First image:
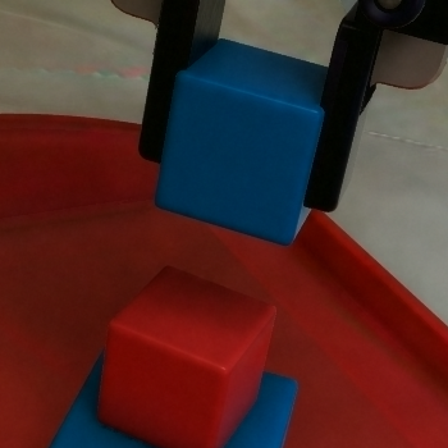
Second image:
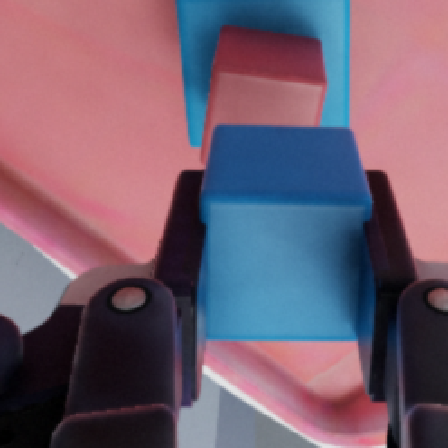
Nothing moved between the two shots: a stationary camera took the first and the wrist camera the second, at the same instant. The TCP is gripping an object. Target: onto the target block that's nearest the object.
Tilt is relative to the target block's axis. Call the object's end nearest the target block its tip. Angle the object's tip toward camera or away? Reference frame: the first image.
away
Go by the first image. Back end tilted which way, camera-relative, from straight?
Away from the camera.
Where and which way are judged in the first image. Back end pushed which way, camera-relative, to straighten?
Toward the camera.
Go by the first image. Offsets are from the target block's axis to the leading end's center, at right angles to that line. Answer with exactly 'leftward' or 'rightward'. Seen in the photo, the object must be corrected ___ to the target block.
leftward
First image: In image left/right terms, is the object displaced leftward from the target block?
No
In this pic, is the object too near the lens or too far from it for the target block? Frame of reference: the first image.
Too far
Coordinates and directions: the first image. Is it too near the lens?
No
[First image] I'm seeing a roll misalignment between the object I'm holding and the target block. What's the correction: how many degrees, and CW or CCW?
7° CW
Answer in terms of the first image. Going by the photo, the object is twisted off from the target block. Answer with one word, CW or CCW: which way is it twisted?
CCW
